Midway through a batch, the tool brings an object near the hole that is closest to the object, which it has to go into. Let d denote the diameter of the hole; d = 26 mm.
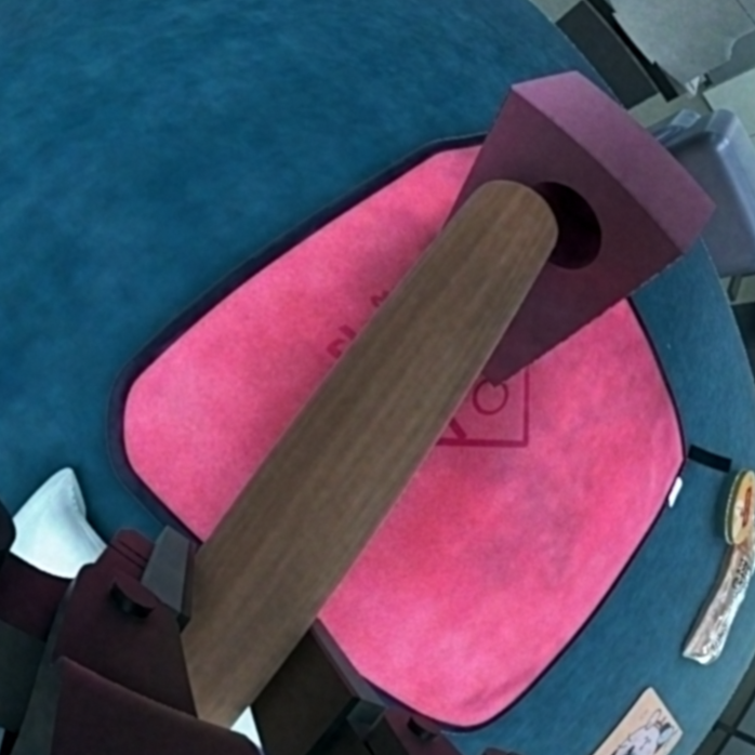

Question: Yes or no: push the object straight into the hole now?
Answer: No. Tilt the object's rear end 14° toward the top of the picture, pivoting on its leading end. Shift the object 9 mm toward the bottom of the picture and 4 mm to the near side. Then guide it straight in.
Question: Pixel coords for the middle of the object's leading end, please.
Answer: (516, 216)
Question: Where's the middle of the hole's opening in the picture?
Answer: (558, 226)
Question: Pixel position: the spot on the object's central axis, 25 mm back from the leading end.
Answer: (474, 276)
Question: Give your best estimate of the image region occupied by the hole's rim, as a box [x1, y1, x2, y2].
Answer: [519, 181, 601, 269]
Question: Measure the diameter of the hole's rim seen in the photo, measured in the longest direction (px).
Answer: 98
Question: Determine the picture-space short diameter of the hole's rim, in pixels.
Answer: 71
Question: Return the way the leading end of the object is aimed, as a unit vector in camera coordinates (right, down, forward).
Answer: [0.56, -0.79, 0.26]
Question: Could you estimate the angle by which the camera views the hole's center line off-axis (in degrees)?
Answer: 40
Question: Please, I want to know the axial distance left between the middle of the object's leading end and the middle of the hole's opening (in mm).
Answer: 7
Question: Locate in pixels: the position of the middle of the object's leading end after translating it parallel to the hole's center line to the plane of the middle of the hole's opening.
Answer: (530, 206)
